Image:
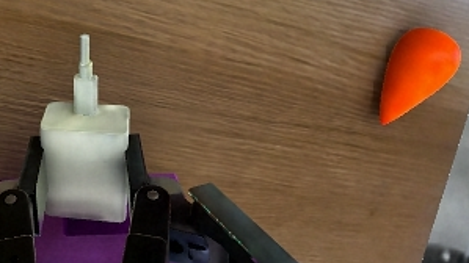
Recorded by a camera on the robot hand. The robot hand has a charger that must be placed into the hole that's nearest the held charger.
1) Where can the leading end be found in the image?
(87, 216)
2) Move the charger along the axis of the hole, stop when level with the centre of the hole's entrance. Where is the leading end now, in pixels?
(87, 222)
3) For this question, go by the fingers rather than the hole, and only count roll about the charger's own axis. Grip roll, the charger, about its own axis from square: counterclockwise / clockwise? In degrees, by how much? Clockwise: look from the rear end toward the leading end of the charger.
clockwise, 6.5°
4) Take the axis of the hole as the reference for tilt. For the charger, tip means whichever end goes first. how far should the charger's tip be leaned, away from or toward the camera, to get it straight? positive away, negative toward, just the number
-13.1°
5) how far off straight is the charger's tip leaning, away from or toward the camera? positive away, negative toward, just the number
+13.1°
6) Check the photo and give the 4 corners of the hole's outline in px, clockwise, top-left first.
(62, 207), (138, 204), (145, 233), (62, 236)
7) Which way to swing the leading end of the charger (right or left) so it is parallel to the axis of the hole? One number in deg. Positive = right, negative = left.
0.2
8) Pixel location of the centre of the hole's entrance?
(102, 219)
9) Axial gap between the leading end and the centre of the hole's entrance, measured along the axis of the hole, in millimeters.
2.7 mm
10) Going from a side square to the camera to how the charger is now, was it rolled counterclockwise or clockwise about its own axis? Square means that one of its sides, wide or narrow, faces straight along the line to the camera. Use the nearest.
clockwise
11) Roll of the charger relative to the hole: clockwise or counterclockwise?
clockwise
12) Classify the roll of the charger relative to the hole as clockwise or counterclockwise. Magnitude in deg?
clockwise, 9.6°
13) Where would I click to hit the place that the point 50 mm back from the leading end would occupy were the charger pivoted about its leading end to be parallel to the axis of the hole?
(85, 116)
